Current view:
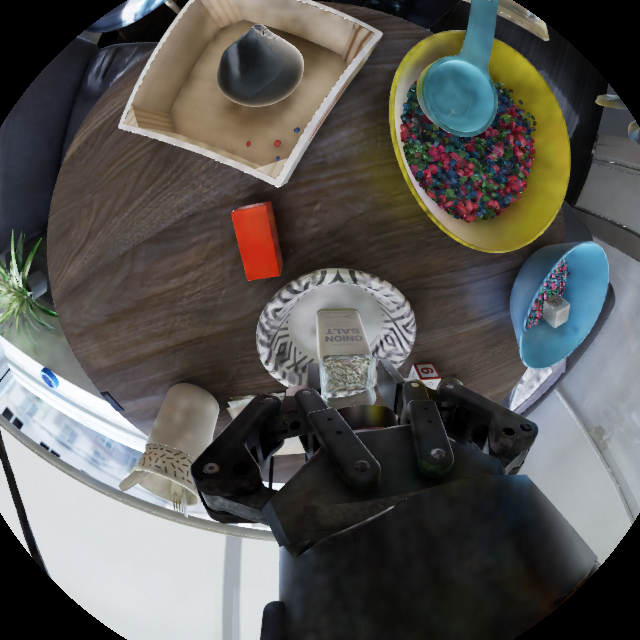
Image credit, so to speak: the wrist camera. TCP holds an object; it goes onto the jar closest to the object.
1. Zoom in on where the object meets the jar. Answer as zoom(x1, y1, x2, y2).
zoom(210, 290, 420, 500)
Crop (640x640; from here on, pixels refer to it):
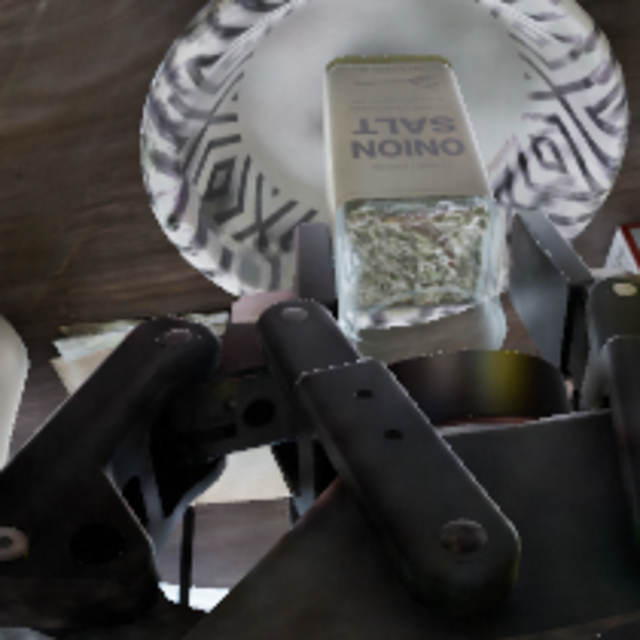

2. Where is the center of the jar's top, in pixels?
(427, 340)

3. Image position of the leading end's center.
(447, 405)

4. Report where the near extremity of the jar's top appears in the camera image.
(418, 288)

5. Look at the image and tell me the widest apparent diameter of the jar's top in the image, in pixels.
162 px

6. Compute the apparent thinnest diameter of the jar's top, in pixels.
99 px

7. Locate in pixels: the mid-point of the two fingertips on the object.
(417, 256)

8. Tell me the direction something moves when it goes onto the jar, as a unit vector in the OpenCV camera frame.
[-0.05, -0.54, 0.84]

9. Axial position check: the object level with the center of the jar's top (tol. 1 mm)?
no

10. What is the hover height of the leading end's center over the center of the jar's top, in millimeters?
36.8 mm

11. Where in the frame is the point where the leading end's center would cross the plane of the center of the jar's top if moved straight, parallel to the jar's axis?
(422, 266)

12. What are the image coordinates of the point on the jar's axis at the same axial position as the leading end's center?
(449, 472)

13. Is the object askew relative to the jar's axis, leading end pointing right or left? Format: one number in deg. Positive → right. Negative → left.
2

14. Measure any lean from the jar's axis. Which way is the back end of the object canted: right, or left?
It's canted left.

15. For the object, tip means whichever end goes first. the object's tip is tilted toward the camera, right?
yes

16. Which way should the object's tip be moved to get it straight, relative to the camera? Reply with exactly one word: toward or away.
away

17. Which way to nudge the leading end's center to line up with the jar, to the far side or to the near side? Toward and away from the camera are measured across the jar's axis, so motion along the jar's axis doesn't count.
far side

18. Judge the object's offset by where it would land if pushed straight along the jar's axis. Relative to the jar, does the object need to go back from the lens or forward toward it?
Back from the lens, 25.9 mm.
